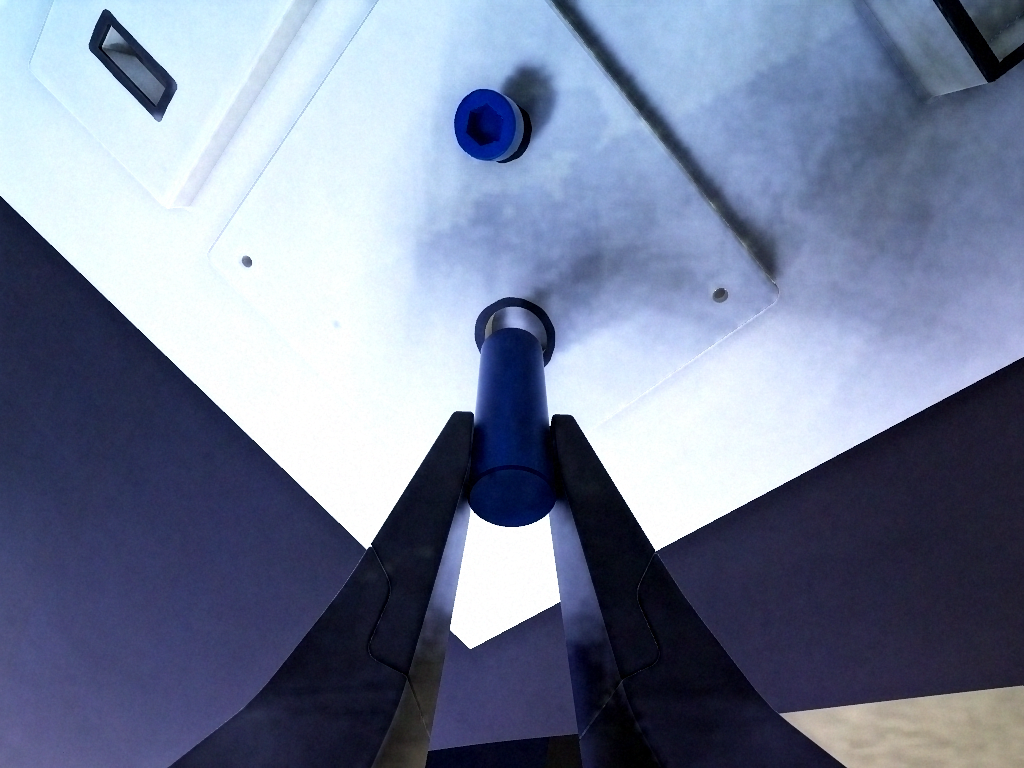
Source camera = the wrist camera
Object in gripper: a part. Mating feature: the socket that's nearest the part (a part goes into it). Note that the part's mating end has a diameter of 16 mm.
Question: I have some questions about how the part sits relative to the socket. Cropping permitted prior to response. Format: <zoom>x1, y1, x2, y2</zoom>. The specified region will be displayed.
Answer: <zoom>350, 290, 610, 550</zoom>
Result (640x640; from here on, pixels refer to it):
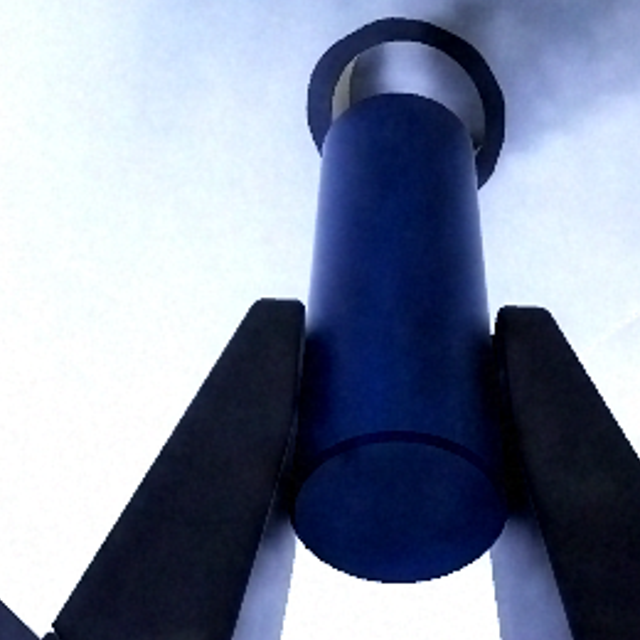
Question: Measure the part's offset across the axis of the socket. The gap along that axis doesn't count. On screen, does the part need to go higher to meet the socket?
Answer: Yes
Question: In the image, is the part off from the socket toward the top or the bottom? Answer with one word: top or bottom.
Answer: bottom
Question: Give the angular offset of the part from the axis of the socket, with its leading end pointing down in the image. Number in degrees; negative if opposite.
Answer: -12
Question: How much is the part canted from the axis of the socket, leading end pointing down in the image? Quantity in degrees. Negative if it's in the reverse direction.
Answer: -12
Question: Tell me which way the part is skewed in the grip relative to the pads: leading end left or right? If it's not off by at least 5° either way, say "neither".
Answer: neither
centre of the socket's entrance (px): (406, 118)
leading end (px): (398, 157)
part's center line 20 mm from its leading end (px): (396, 271)
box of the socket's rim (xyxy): [330, 40, 484, 193]
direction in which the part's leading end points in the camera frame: [0.01, -0.57, 0.82]
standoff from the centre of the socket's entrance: 5.2 mm
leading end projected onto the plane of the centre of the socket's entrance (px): (408, 142)
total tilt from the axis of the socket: 18°
